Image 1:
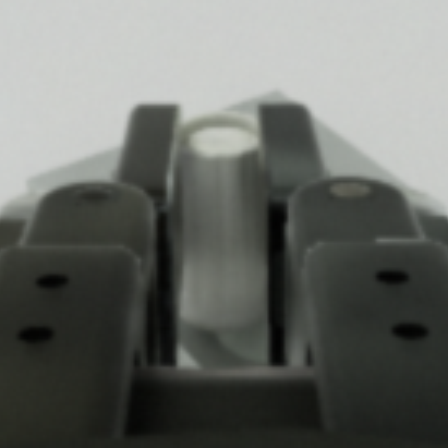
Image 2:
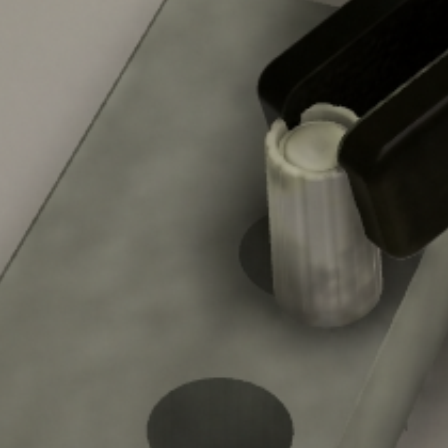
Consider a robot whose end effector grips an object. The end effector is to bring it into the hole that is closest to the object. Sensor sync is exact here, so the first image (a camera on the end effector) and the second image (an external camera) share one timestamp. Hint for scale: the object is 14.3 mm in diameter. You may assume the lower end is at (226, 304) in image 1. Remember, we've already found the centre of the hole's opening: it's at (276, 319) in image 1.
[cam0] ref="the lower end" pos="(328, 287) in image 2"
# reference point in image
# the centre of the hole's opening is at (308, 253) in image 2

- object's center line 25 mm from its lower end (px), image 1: (220, 151)
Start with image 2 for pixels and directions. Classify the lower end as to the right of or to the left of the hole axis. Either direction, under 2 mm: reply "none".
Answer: right
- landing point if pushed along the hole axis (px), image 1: (226, 308)
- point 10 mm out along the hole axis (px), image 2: (310, 198)
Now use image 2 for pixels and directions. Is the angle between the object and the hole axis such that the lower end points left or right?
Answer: right
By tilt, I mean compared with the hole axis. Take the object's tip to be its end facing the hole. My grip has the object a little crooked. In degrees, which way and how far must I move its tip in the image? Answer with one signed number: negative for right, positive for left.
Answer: 4°
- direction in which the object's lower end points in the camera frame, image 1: [0.04, 0.85, 0.52]
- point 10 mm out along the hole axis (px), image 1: (276, 264)
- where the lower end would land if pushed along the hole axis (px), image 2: (327, 291)
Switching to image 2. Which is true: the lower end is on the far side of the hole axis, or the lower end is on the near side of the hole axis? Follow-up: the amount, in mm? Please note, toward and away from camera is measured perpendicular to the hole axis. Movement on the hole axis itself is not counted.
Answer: near side, 7.1 mm
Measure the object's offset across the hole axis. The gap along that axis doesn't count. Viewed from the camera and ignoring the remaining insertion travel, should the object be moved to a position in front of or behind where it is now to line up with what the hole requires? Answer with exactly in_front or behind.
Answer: behind
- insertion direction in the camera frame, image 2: [-0.01, 0.75, 0.66]
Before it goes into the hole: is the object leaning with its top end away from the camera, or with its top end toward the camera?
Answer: toward
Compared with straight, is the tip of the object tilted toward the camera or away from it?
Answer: The tip is tilted 4° away from the camera.
